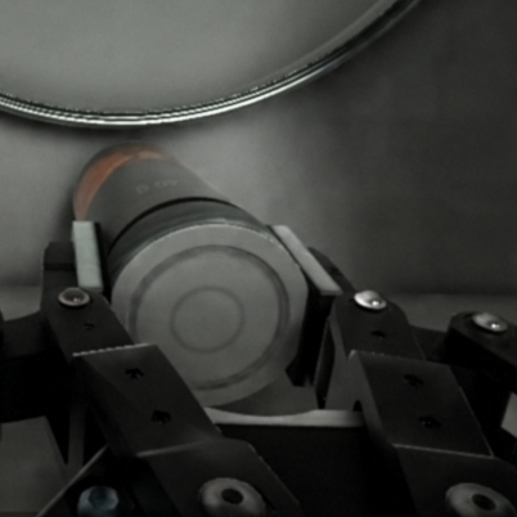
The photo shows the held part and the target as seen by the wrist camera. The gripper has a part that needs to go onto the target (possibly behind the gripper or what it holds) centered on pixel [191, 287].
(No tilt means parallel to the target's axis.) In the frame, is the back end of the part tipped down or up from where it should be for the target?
down
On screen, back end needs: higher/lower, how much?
Higher, 7°
